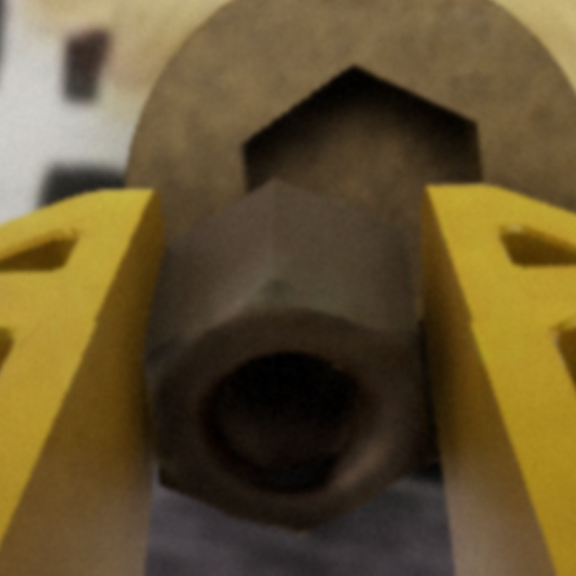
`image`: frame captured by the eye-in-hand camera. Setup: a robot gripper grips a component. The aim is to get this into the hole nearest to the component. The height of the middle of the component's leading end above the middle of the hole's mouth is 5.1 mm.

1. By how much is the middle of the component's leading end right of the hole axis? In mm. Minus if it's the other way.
-6.3
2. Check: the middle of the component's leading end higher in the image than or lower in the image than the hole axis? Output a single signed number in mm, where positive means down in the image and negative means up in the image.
5.9
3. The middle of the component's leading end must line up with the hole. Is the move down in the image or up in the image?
Up
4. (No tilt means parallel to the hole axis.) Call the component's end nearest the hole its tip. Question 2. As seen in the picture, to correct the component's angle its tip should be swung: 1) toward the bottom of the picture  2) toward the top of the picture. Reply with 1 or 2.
1
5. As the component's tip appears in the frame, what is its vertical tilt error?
Tip tilted up
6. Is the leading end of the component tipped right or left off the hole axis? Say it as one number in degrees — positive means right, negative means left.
0
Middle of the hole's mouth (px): x=365, y=204
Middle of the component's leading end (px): x=286, y=292
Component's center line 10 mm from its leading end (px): x=286, y=389
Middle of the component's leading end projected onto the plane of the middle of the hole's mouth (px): x=287, y=282
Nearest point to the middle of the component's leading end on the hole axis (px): x=368, y=210
